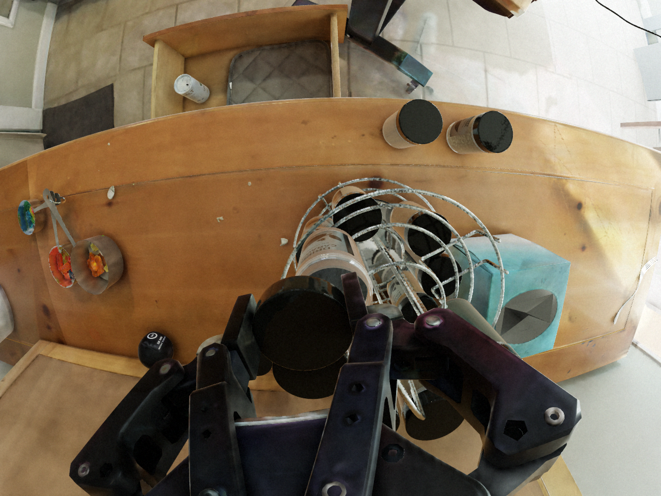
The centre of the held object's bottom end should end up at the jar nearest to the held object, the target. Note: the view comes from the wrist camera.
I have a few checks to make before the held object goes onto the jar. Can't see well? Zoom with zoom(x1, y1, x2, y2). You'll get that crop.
zoom(200, 180, 420, 400)
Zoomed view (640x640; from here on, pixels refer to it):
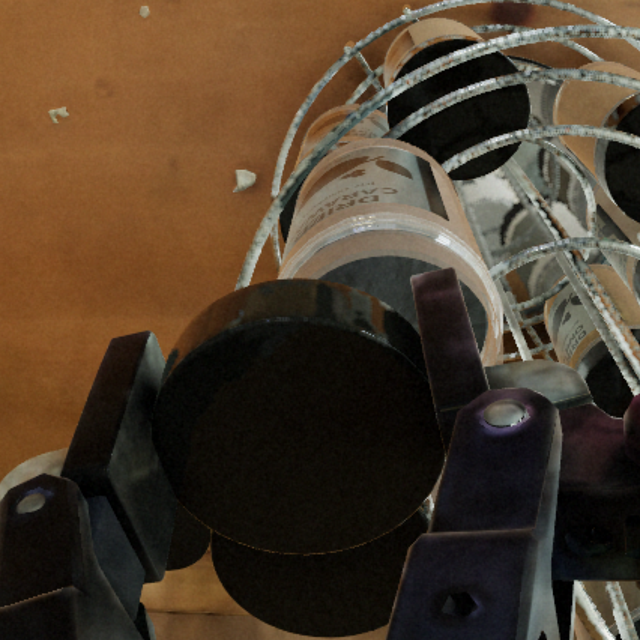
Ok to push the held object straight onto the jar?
Not yet. Swing the held object's rear end 2.7 degrees left and 5.5 degrees toward the camera, pivoting on its leading end. Shift the held object 13.9 mm right and 2.1 mm toward the camera. Then slide it straight on.
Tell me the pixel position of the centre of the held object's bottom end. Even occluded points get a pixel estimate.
(300, 402)
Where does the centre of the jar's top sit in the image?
(387, 360)
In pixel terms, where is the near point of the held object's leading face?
(304, 277)
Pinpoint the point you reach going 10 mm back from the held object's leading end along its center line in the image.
(299, 439)
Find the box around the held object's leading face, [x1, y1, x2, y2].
[162, 277, 439, 506]
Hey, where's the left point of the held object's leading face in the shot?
(162, 396)
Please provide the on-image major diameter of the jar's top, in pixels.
234
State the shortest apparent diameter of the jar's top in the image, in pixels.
209
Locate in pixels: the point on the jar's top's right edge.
(504, 364)
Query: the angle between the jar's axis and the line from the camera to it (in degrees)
25.8
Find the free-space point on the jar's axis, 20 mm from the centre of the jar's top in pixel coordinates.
(390, 418)
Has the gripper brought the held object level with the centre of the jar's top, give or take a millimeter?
no
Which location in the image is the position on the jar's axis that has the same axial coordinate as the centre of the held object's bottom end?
(389, 394)
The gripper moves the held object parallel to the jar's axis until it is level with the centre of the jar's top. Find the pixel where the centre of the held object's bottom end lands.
(305, 367)
